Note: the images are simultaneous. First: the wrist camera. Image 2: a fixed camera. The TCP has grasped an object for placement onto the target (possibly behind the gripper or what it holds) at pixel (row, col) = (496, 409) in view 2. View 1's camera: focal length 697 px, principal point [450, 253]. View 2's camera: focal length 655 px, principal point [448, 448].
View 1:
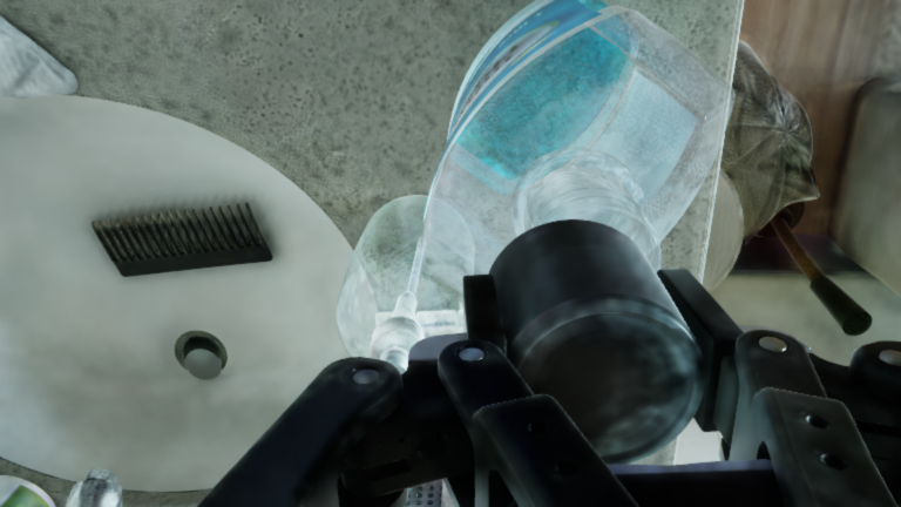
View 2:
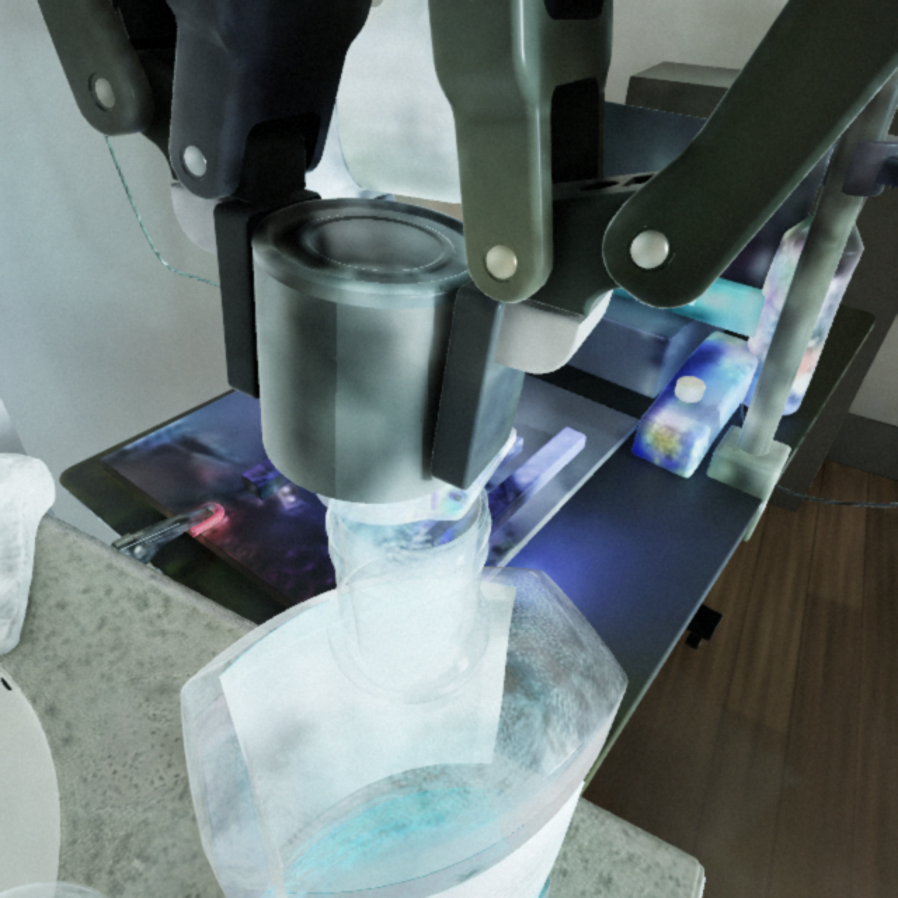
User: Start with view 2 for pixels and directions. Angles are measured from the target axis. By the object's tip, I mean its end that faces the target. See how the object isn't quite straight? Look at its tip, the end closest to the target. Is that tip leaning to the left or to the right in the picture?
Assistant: Left
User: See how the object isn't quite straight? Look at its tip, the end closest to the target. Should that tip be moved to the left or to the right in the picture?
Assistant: Right
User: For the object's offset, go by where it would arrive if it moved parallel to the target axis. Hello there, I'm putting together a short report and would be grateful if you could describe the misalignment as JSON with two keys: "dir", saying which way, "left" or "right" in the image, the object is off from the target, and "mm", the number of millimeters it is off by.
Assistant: {"dir": "left", "mm": 8}
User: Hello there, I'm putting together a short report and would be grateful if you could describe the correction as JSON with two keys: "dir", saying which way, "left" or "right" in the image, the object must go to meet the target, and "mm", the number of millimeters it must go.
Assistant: {"dir": "right", "mm": 8}
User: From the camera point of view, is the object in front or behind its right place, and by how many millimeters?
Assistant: Behind, 4 mm
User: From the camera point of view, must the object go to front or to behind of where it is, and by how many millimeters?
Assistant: To front, 4 mm
